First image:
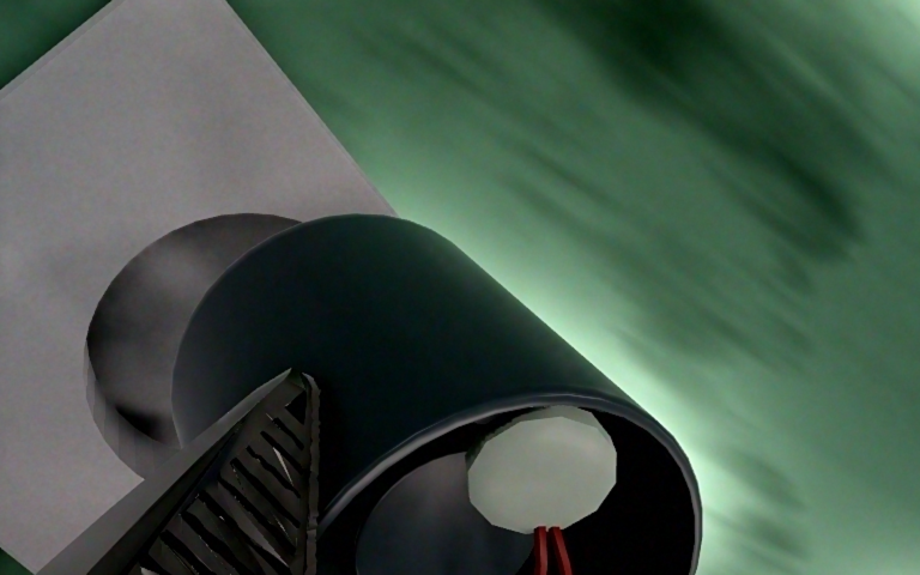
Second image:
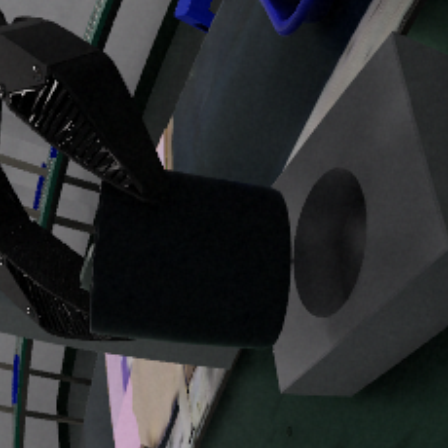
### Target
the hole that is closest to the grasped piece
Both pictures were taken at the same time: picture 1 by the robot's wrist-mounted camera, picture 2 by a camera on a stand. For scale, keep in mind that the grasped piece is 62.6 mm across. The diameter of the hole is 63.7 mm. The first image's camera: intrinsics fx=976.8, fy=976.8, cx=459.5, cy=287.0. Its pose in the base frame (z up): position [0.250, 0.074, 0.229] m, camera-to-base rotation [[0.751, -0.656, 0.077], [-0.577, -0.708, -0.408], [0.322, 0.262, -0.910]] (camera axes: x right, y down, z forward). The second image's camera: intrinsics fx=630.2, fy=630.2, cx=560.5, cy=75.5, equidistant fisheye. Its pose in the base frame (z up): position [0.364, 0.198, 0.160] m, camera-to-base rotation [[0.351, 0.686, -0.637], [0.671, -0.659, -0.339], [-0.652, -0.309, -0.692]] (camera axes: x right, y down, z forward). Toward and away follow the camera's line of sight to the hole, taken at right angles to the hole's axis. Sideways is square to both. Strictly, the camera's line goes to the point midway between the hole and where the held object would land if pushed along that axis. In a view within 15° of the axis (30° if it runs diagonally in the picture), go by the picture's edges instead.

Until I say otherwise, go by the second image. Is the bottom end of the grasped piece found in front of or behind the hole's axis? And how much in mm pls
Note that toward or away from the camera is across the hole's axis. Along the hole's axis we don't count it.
In front, 6 mm
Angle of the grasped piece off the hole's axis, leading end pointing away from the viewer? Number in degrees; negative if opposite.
-8
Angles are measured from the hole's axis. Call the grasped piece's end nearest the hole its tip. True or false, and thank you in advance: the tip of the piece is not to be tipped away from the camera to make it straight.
False
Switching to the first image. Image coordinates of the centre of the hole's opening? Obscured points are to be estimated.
[247, 364]
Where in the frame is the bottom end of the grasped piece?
[341, 368]
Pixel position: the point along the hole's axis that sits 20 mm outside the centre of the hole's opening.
[260, 399]
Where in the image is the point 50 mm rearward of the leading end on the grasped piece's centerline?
[444, 524]
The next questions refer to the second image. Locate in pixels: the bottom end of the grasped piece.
[270, 268]
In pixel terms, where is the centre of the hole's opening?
[326, 241]
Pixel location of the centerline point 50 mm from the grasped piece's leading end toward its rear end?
[143, 252]
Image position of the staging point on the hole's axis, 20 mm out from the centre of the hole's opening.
[283, 233]
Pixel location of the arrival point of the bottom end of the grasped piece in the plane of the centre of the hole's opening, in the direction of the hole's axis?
[328, 278]
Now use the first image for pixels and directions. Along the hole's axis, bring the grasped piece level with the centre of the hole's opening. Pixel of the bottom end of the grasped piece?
[315, 327]
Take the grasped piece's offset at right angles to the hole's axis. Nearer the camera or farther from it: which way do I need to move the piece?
Farther from it.
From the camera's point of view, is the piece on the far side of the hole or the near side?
The near side
